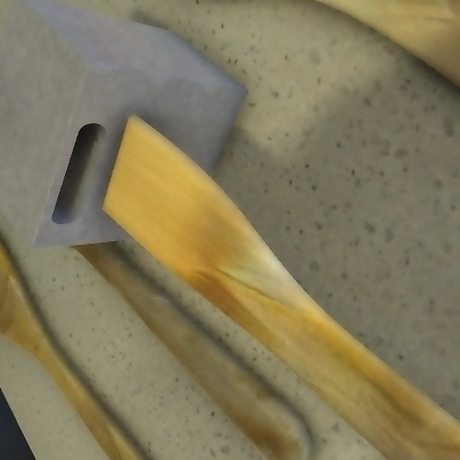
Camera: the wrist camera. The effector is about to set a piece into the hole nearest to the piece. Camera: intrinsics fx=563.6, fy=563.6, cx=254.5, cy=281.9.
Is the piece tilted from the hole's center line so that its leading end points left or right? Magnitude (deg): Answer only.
5° left
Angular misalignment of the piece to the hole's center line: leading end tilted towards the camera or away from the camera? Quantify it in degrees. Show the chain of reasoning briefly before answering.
Leading end at (118, 163)
50 mm back along its center line: (209, 239)
If it were straight, that would be at (201, 250)
The difference has a component of 2.5 px towards the camera
At about 1.6 px/mm, that's 2.5 / 1.6 = 1.6 mm
Its rear end leans asin(1.6 / 50) = 2° that way, so its leading end points away from the camera
So: 2° away
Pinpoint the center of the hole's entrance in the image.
(78, 176)
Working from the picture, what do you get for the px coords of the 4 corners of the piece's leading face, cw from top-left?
(126, 113), (139, 114), (110, 208), (98, 209)
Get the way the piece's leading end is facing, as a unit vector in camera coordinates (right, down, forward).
[-0.69, -0.58, 0.43]
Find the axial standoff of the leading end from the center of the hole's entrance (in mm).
4.1
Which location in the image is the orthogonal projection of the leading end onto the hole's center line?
(84, 183)
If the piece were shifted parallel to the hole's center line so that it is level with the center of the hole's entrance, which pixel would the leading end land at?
(112, 156)
